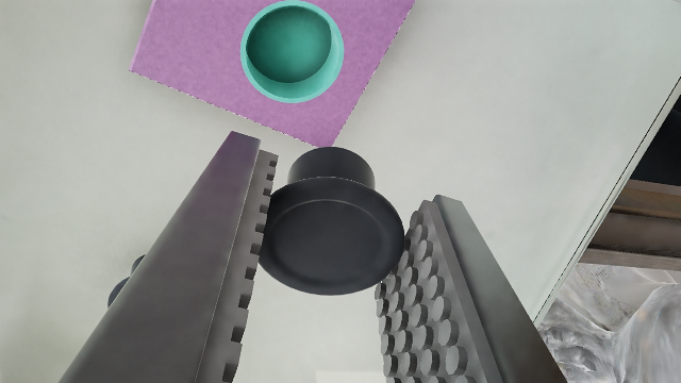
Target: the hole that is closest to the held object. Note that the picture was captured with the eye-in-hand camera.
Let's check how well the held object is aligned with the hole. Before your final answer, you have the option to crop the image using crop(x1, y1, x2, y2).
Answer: crop(130, 0, 460, 330)
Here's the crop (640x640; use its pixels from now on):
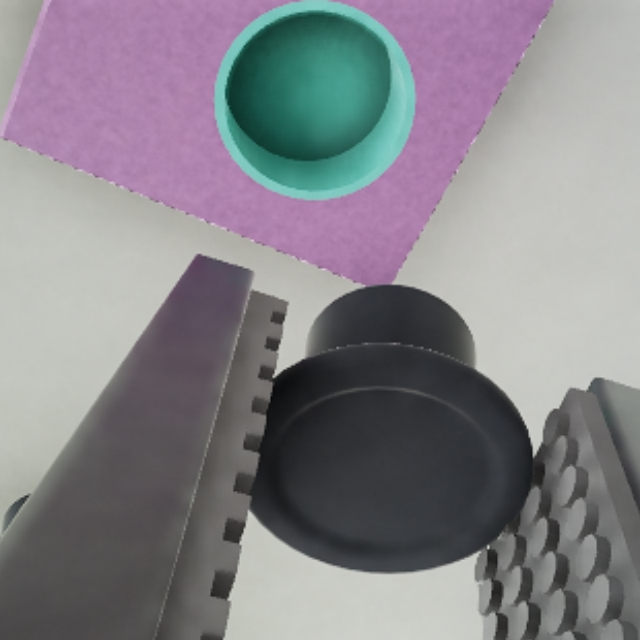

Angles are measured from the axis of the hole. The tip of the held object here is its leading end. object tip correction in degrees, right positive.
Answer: -12.6

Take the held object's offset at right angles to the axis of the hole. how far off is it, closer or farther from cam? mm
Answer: farther, 15 mm

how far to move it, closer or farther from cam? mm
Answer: closer, 15 mm

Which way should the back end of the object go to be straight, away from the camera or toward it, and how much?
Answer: Toward the camera, 2.3 degrees.

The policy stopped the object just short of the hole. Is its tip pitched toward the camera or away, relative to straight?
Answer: Its tip is pitched toward the camera.
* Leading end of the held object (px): [390, 353]
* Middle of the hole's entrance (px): [316, 105]
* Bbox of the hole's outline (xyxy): [224, 11, 405, 190]
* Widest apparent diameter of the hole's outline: 182 px
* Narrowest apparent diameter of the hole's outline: 179 px
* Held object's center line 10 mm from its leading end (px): [386, 422]
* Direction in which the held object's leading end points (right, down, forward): [0.02, -0.62, 0.79]
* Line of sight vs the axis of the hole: 18.0°
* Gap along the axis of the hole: 31 mm
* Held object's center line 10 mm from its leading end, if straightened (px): [409, 413]
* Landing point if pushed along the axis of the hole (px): [348, 221]
